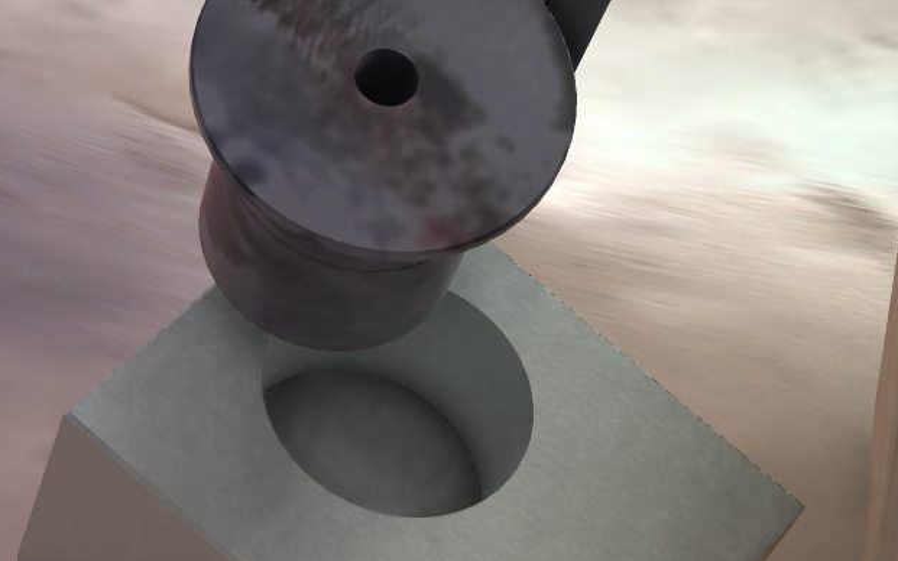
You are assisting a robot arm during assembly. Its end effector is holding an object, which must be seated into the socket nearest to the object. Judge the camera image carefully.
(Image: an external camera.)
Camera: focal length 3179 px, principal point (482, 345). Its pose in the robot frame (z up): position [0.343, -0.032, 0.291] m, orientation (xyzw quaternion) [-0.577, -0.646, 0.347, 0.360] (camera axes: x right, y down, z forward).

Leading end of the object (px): (328, 236)
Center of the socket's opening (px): (398, 392)
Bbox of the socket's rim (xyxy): [262, 273, 533, 517]
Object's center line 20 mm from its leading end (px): (353, 167)
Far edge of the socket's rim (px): (445, 288)
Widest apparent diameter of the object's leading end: 263 px
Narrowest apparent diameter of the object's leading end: 230 px
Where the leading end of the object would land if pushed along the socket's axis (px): (312, 273)
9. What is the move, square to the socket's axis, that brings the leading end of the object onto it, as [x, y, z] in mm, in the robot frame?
[12.4, 13.6, -10.2]
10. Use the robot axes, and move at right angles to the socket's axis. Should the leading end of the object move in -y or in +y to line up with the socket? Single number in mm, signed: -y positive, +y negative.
-14
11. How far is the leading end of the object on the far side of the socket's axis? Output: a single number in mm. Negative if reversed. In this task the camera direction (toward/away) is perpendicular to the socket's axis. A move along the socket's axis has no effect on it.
12
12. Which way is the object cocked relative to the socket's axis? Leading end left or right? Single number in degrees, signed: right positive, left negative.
1
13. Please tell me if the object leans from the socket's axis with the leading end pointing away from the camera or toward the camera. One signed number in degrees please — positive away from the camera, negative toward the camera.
7
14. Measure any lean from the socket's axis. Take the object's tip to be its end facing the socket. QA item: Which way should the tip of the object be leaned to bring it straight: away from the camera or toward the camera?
The tip should be leaned 7° toward the camera.
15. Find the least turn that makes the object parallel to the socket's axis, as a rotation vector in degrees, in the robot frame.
[-2, -7, 3]
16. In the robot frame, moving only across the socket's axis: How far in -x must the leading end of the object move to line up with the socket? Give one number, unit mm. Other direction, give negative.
-12
